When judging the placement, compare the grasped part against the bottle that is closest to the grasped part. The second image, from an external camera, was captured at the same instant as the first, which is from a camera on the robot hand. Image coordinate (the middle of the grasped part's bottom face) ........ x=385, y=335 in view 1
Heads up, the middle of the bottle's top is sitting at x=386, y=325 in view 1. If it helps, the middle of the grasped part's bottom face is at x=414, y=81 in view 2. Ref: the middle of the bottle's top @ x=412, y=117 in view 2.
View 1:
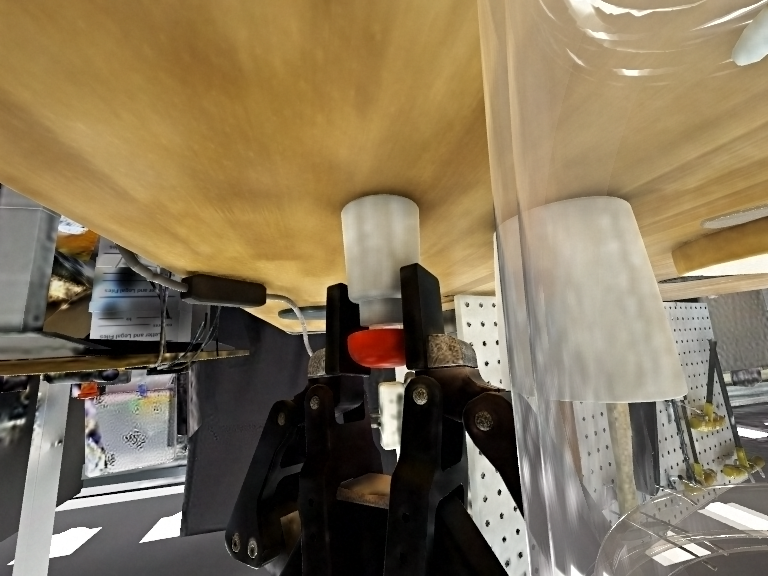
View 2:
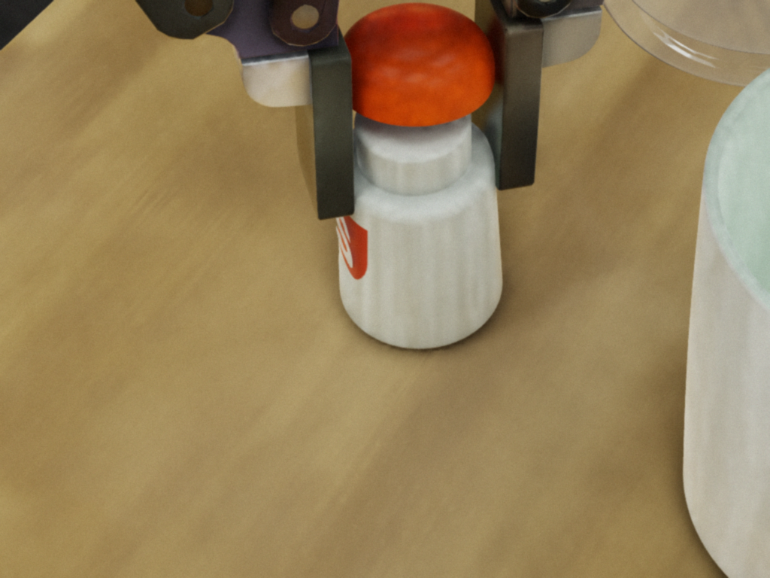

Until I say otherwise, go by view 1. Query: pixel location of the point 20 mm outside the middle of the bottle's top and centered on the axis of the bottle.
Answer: x=389, y=374

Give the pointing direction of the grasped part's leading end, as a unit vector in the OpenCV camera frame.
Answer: [-0.04, -0.94, 0.34]

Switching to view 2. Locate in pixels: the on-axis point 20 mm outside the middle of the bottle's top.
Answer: x=408, y=37

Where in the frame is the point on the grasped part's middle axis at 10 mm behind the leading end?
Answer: x=414, y=35

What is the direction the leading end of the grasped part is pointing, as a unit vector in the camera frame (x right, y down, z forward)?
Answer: [0.01, 0.74, 0.67]

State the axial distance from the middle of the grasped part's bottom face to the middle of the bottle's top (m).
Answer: 0.005 m

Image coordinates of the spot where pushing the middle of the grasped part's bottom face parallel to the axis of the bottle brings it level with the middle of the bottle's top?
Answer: x=415, y=99

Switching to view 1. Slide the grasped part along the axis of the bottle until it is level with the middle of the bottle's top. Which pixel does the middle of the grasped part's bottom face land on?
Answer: x=384, y=324

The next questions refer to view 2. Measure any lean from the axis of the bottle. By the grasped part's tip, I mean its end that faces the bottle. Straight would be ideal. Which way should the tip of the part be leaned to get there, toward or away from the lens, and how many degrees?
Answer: Away from the lens, 9.4°

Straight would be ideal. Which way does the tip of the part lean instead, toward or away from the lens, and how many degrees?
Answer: Toward the lens, 9.4°

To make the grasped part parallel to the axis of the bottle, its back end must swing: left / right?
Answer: Left

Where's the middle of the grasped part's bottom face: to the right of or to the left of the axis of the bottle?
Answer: Right

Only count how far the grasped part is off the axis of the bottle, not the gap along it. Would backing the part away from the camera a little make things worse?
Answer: Yes

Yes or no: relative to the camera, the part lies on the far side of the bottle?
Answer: Yes

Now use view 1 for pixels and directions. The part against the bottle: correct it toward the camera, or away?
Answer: away

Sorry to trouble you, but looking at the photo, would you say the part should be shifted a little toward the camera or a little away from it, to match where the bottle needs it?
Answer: away

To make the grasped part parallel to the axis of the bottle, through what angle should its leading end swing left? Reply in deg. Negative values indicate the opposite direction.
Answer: 1.0
